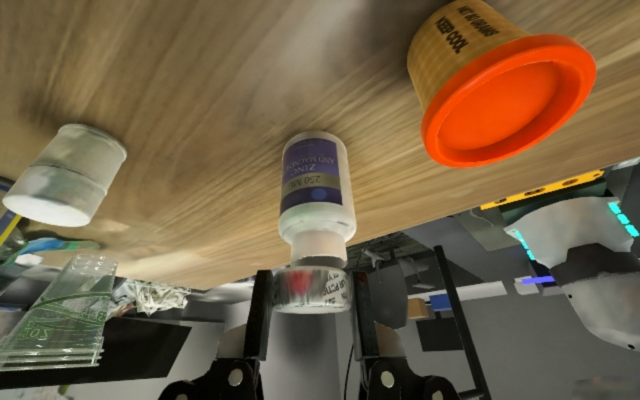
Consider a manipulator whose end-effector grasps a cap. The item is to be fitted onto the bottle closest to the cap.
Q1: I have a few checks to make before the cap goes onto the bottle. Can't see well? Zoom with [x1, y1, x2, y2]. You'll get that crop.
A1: [230, 210, 370, 350]
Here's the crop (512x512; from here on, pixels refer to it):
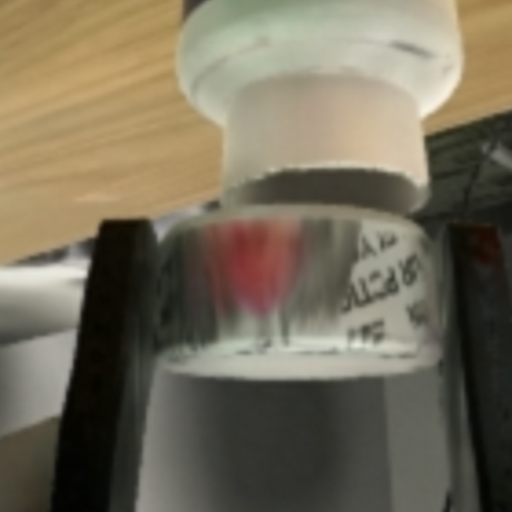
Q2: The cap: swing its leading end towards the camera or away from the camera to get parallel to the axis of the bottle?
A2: Away
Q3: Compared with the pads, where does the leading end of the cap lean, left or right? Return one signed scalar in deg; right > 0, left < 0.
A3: -1
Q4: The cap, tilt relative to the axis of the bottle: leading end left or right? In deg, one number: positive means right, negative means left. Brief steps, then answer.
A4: Leading end at (294, 233)
10 mm back along its center line: (295, 306)
If it were straight, that would be at (296, 305)
The difference has a component of 1.3 px left
At about 7.14 px/mm, that's 1.3 / 7.14 = 0.2 mm
Its tail end leans asin(0.2 / 10) = 1° that way, so its leading end points right
Answer: 1
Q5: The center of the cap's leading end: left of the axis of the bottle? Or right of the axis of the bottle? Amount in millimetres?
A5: 4.7 mm left
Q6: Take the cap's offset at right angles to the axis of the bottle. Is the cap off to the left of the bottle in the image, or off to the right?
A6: It's off to the left.
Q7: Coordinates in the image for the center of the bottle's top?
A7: (325, 201)
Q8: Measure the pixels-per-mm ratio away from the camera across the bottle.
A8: 2.1
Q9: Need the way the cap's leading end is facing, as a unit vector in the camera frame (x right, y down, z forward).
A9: [-0.02, -0.87, 0.49]
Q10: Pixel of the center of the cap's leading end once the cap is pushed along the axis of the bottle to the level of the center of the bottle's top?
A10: (294, 205)
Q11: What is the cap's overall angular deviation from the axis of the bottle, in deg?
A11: 4
